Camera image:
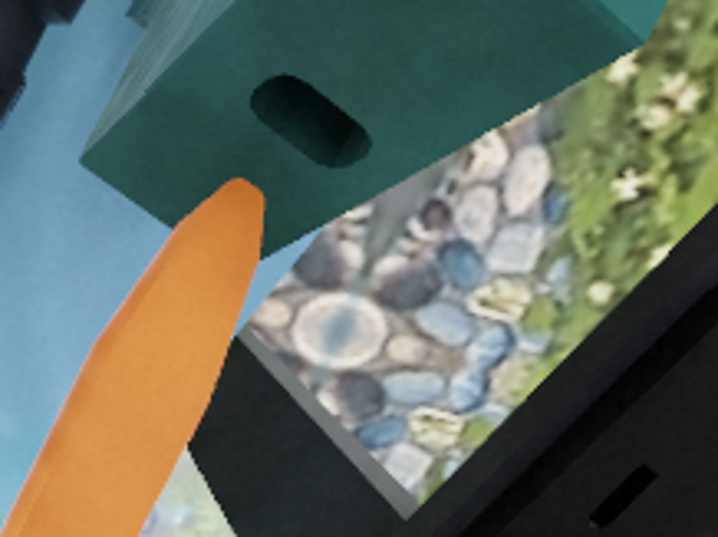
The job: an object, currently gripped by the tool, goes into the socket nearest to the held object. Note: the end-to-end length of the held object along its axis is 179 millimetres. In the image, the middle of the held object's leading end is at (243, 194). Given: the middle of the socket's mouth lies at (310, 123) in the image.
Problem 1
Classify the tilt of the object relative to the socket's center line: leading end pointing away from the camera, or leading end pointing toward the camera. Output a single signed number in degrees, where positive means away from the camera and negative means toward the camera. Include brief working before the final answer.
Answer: If it were straight, the object would be seen about 59° from end-on
It's seen about 57° from end-on
Its rear end leans 59 - 57 = 2° toward the camera, so its leading end points away from the camera
Answer: 2
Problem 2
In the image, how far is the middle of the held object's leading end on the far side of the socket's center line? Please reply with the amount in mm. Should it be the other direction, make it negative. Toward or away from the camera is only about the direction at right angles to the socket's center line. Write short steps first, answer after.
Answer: Leading end at (243, 194), socket at (310, 123)
Gap along the axis ≈ 7.5 mm
Pushed straight in, it lands at (269, 144)
Its miss has a component of 36.2 px away from the camera
Scale that way ≈ 5.14 px/mm
Offset = 36.2 / 5.14 = 7.0 mm
Answer: 7.0
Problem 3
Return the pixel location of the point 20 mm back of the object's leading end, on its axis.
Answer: (176, 325)
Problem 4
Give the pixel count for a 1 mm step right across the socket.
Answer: 8.0
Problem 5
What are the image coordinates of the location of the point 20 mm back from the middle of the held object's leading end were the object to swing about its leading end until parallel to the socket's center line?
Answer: (175, 327)
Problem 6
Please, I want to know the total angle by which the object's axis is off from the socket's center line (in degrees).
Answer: 2 degrees
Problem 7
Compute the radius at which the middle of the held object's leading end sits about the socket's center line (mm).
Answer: 7.8 mm
